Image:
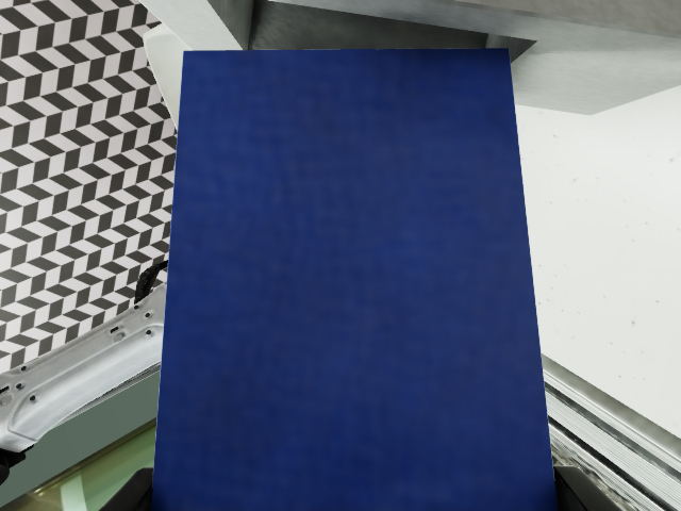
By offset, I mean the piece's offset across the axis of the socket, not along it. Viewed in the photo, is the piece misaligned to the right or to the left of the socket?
Left
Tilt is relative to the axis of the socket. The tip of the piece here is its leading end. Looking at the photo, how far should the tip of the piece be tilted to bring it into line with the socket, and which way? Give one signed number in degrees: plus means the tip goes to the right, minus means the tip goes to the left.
9°
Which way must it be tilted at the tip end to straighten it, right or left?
right
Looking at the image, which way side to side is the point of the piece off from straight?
Left
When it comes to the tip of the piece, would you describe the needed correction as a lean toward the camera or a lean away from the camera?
Toward
